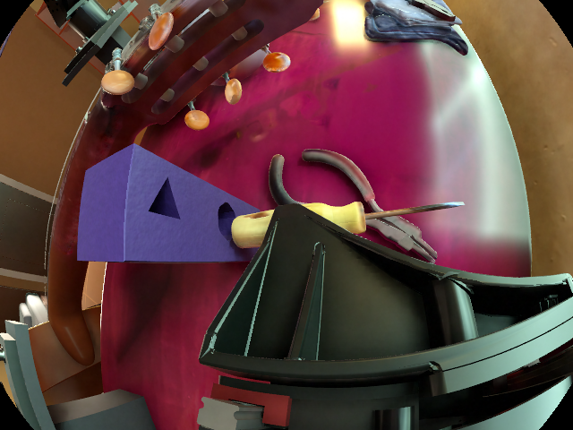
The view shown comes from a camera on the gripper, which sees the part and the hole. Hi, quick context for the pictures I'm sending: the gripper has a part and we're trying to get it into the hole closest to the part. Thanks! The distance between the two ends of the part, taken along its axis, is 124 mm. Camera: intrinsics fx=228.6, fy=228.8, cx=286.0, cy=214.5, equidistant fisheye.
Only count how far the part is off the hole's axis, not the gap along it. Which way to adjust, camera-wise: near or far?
Near.
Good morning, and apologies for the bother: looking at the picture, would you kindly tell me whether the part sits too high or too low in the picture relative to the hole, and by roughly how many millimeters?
Too low, by 6.6 mm
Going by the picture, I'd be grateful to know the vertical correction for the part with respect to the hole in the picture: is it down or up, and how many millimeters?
Up, 6.6 mm
